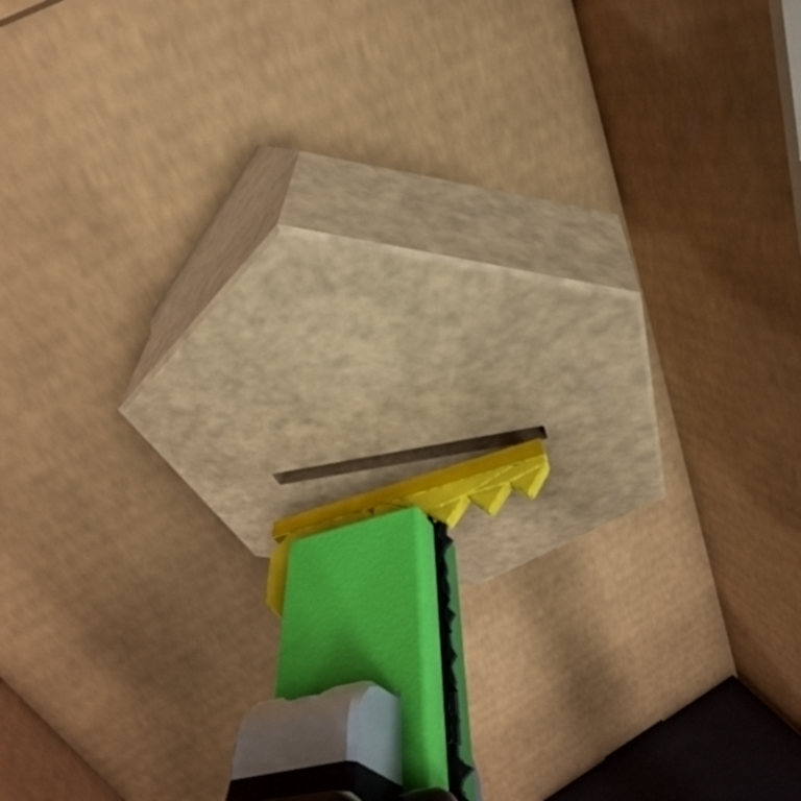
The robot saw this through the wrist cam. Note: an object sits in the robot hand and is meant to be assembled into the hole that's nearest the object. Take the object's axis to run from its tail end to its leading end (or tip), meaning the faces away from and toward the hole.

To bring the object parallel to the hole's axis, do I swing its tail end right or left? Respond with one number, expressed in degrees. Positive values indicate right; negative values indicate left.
-5
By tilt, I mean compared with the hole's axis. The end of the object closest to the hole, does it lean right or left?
It leans left.
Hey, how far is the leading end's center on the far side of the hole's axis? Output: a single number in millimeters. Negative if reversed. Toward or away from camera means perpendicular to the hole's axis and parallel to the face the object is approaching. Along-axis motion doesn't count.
0
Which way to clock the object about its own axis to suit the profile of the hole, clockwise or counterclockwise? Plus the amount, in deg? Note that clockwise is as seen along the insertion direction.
6° clockwise
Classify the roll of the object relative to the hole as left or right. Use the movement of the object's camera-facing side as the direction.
Left
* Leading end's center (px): [401, 486]
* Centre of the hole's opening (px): [403, 457]
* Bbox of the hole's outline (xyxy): [271, 425, 547, 485]
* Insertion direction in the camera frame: [0.05, -0.73, 0.68]
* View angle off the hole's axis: 52°
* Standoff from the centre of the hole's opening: 7 mm
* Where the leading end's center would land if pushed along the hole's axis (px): [403, 455]
